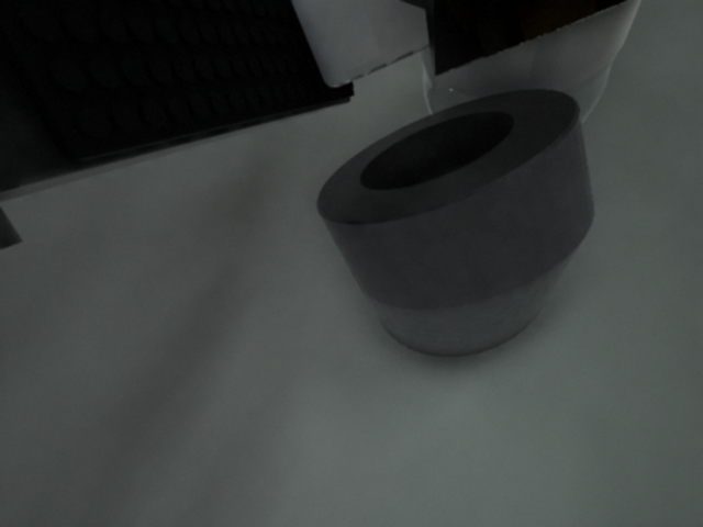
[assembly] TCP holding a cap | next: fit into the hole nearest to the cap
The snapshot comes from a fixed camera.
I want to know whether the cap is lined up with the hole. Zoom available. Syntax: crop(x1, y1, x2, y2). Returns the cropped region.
crop(300, 0, 620, 320)
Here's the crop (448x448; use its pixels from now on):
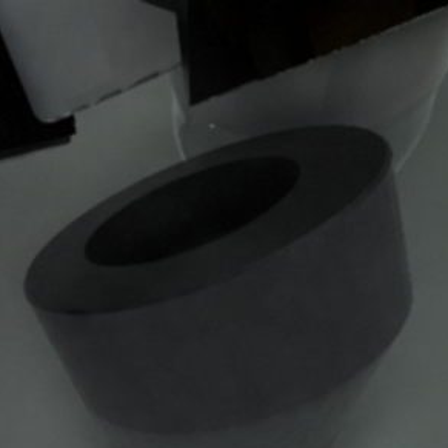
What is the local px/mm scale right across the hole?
6.2
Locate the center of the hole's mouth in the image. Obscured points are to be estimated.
(184, 208)
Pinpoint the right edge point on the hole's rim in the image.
(296, 162)
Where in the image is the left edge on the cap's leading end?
(42, 126)
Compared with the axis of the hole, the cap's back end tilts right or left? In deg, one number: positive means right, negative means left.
1.5
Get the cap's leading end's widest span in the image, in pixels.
241 px
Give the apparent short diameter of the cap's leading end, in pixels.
7 px
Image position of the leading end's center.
(144, 79)
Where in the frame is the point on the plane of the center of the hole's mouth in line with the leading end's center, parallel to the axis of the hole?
(190, 211)
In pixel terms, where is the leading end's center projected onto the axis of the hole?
(139, 80)
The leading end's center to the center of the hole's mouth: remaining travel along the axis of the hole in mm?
20.9 mm
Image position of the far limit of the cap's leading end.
(143, 77)
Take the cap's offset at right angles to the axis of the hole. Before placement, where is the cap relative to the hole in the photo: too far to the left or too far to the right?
It's too far to the right.
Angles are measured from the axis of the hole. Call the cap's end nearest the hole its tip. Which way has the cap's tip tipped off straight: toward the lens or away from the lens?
Toward the lens, by 4.7°.
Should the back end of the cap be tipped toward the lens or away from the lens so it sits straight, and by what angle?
Toward the lens, 4.7°
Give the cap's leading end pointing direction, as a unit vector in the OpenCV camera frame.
[0.38, 0.83, 0.40]
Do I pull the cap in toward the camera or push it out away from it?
Push it out away from the camera, 2.8 mm.
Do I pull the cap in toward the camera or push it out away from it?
Push it out away from the camera, 2.8 mm.
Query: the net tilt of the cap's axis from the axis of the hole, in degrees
5.0°
